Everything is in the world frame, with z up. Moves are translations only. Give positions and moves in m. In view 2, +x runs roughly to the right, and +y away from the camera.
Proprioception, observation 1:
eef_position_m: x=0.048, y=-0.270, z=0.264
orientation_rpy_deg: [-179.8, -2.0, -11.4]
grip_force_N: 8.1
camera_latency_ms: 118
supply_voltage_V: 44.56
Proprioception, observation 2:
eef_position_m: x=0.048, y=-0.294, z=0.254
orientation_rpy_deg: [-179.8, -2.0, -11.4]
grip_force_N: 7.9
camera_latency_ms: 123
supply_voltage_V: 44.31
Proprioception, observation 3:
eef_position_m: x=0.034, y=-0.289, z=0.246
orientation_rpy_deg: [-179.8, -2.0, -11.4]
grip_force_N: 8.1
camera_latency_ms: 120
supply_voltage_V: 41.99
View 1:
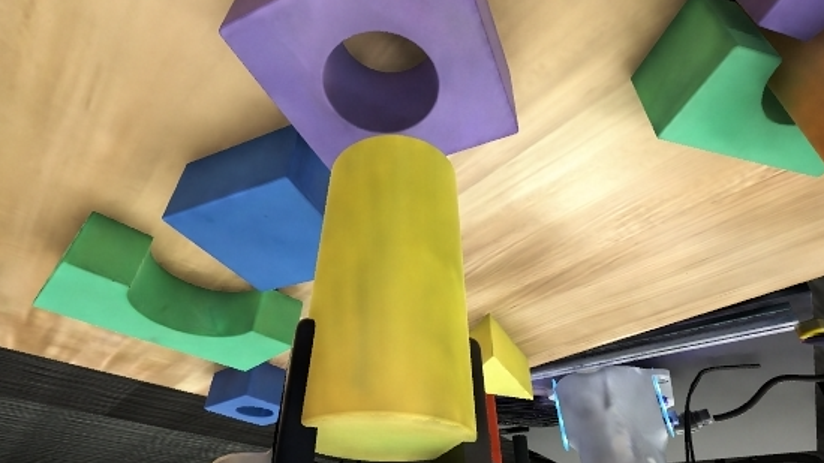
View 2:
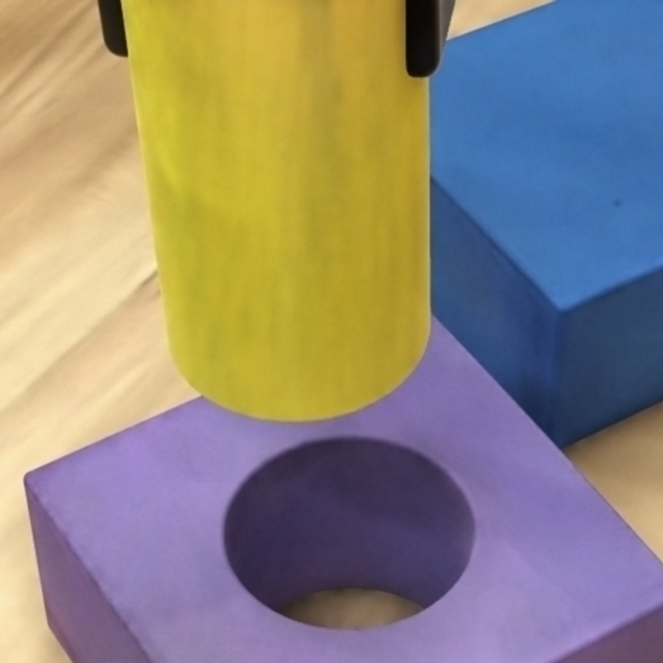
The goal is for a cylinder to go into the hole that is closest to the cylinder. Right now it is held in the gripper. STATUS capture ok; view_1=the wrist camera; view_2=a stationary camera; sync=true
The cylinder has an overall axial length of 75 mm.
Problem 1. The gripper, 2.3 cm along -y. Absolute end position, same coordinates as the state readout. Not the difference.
x=0.034, y=-0.312, z=0.246
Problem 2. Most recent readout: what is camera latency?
120 ms
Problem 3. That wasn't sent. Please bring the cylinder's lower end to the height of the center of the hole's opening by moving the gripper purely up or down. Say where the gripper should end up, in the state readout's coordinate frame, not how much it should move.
x=0.034, y=-0.289, z=0.211
